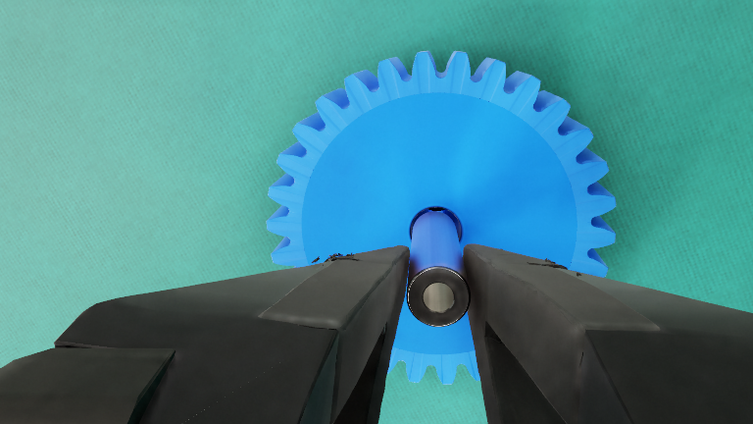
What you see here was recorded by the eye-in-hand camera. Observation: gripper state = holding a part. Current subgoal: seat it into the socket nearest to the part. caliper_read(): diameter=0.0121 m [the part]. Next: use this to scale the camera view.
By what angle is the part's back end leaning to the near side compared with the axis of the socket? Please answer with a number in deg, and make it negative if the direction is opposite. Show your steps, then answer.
Leading end at (434, 232)
50 mm back along its center line: (438, 291)
If it were straight, that would be at (431, 311)
The difference has a component of 19.1 px to the near side
At about 4.75 px/mm, that's 19.1 / 4.75 = 4.0 mm
Its back end leans asin(4.0 / 50) = 5° that way, so its leading end points to the far side
Answer: +5
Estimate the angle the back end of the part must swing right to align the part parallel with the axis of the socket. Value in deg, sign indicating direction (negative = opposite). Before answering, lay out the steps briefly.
Leading end at (434, 232)
50 mm back along its center line: (438, 291)
If it were straight, that would be at (431, 311)
The difference has a component of 5.8 px right
At about 5.18 px/mm, that's 5.8 / 5.18 = 1.1 mm
Its back end leans asin(1.1 / 50) = 1° that way, so its leading end points left
Answer: -1
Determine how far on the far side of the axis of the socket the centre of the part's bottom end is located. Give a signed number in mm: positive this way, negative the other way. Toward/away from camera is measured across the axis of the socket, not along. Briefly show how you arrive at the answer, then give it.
Leading end at (434, 232), socket at (435, 231)
Gap along the axis ≈ 1.8 mm
Pushed straight in, it lands at (434, 230)
Its miss has a component of 1.4 px to the near side
Scale that way ≈ 3.41 px/mm
Offset = 1.4 / 3.41 = 0.4 mm
Answer: -0.4
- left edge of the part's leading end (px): (412, 231)
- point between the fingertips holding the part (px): (436, 266)
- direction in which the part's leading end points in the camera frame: [0.08, -0.19, 0.98]
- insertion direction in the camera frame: [0.11, -0.27, 0.96]
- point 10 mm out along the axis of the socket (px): (435, 243)
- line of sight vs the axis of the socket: 18°
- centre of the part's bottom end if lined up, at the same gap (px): (435, 233)
